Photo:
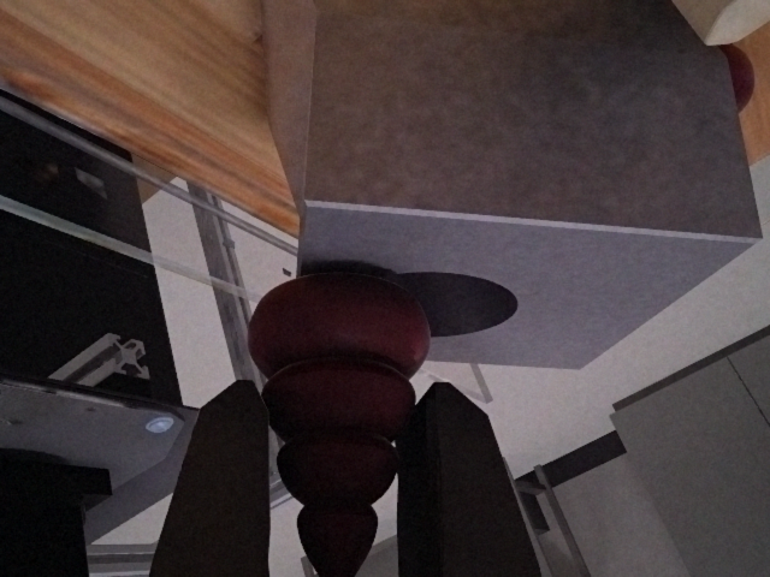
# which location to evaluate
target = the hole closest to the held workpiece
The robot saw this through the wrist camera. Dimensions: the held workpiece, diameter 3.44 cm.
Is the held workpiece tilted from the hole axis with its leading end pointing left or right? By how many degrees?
2.1° left
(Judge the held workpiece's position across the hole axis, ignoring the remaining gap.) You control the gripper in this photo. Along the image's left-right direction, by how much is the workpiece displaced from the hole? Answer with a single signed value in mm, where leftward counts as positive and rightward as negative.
+17.3 mm
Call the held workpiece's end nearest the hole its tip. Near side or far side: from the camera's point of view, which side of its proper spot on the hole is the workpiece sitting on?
Near side
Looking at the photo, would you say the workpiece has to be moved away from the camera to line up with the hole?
Yes
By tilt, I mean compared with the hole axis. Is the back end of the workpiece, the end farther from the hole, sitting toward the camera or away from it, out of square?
Toward the camera
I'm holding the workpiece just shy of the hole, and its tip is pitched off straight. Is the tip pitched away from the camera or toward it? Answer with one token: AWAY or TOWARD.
AWAY
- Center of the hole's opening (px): (426, 308)
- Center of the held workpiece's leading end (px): (339, 306)
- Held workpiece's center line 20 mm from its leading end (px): (338, 403)
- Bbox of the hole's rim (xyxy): [336, 272, 518, 337]
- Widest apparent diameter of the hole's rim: 182 px
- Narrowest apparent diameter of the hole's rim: 65 px
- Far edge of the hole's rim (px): (421, 337)
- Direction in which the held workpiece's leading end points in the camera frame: [-0.02, -0.86, 0.50]
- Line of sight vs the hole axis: 69.0°
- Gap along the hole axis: 2.8 mm
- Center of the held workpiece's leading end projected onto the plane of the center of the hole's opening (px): (340, 293)
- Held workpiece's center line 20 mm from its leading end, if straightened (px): (335, 407)
